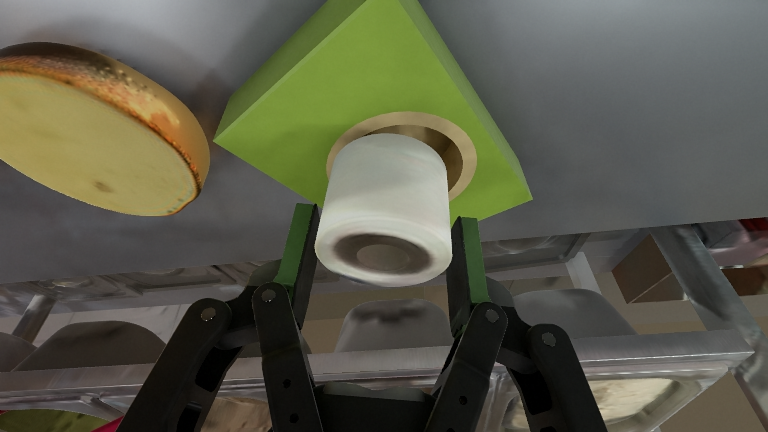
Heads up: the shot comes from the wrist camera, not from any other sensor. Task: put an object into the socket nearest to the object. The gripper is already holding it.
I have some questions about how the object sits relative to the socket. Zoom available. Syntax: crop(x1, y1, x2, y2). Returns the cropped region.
crop(240, 30, 540, 330)
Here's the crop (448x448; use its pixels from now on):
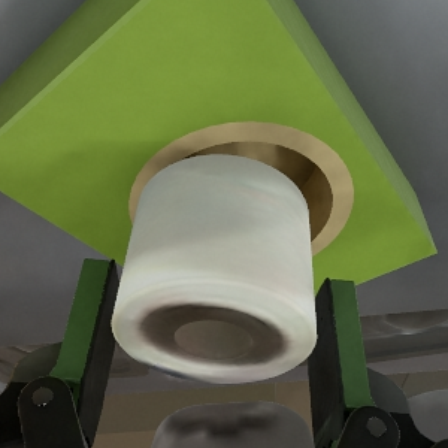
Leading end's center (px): (222, 220)
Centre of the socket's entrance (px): (240, 214)
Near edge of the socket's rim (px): (237, 141)
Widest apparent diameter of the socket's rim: 183 px
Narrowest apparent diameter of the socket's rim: 126 px
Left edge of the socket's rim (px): (150, 220)
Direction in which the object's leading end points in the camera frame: [0.07, -0.80, 0.60]
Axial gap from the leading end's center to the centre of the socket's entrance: 3 mm
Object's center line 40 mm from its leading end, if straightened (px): (227, 323)
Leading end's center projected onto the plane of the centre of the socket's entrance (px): (222, 213)
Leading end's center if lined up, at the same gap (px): (241, 221)

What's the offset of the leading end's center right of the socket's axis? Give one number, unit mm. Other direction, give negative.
-6

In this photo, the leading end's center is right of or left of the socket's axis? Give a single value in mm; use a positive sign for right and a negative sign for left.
-6

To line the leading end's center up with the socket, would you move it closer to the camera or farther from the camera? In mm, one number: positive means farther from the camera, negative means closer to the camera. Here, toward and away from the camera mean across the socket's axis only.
+1

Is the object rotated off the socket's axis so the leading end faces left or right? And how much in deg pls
Right, 5°

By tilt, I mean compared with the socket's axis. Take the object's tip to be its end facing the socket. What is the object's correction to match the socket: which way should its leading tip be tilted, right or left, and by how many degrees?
Left, 5 degrees

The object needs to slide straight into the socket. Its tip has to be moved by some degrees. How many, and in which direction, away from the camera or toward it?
2 degrees, toward the camera.

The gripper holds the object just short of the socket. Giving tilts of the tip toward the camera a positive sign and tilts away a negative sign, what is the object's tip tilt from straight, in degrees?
-2°
